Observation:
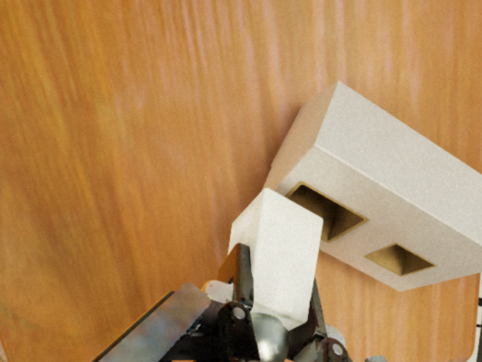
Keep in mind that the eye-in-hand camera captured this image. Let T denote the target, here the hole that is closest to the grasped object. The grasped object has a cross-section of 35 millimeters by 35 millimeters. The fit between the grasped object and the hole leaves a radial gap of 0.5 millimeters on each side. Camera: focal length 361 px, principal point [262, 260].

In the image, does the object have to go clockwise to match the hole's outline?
No.
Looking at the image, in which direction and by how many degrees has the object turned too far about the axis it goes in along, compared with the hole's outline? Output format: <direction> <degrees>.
clockwise 7.2
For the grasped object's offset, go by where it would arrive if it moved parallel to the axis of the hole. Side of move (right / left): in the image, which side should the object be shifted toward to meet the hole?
Right
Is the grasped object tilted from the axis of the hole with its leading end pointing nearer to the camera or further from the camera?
further
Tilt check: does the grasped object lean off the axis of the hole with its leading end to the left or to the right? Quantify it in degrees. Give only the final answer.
left, 10.5°
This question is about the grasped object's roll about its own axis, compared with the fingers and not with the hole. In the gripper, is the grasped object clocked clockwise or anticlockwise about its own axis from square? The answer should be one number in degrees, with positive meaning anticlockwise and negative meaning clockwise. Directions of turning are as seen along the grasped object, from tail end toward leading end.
-1.6
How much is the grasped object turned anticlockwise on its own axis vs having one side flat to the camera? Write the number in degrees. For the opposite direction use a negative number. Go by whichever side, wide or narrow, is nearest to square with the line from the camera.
-27.9
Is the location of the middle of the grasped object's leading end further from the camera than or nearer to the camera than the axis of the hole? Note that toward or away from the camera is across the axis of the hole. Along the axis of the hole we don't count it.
further
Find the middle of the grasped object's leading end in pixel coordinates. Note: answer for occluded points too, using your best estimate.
[276, 220]
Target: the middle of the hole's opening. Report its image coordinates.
[316, 215]
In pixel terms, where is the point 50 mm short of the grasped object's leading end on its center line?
[263, 306]
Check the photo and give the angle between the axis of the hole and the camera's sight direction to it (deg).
59.1°
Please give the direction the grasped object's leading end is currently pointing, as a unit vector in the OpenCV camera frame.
[0.14, -0.82, 0.56]
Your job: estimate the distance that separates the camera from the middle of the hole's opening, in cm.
19.1 cm
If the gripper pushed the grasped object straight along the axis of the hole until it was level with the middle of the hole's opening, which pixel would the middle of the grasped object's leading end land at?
[282, 205]
